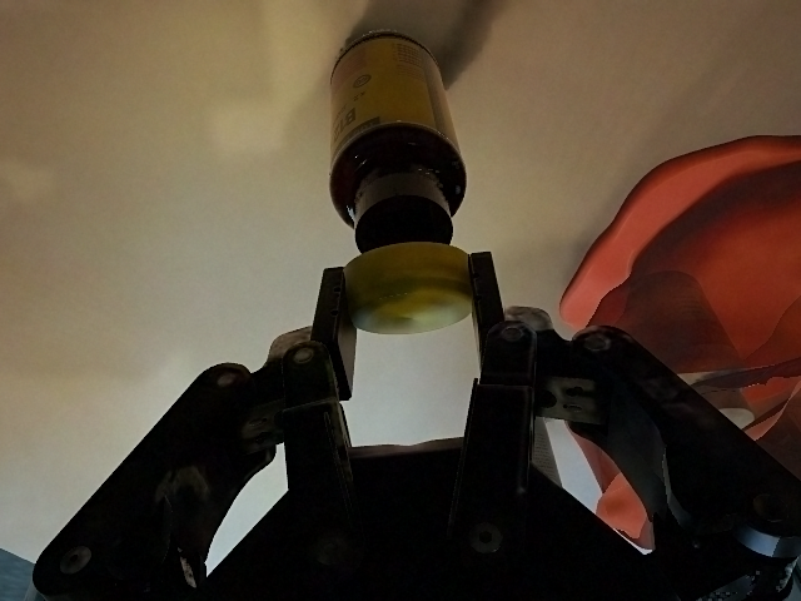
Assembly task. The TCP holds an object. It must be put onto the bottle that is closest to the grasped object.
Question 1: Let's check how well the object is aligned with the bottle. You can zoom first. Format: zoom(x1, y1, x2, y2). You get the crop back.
zoom(270, 130, 490, 350)
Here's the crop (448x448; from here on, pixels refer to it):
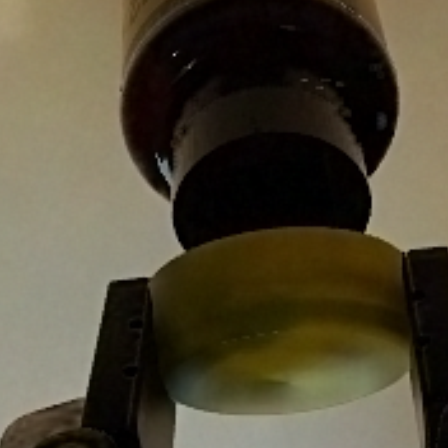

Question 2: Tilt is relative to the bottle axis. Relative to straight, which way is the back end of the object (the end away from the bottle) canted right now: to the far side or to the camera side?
Far side

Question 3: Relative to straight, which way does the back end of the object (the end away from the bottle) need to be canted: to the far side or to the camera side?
Camera side

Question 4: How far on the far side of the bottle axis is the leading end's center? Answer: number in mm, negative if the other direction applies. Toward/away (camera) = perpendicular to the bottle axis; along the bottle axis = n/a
-2

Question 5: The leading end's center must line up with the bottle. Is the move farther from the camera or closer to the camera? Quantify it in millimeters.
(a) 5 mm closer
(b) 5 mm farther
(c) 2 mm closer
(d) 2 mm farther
d

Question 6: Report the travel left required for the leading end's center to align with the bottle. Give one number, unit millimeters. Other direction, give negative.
0

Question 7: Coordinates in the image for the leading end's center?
[278, 286]

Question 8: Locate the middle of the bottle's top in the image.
[272, 213]

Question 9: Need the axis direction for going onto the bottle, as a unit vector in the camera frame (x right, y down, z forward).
[-0.07, -0.72, 0.69]

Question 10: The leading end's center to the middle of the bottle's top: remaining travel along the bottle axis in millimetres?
19 mm

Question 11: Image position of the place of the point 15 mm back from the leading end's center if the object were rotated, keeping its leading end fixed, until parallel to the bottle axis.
[285, 359]

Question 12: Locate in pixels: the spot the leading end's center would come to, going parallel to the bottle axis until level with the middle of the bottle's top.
[269, 205]
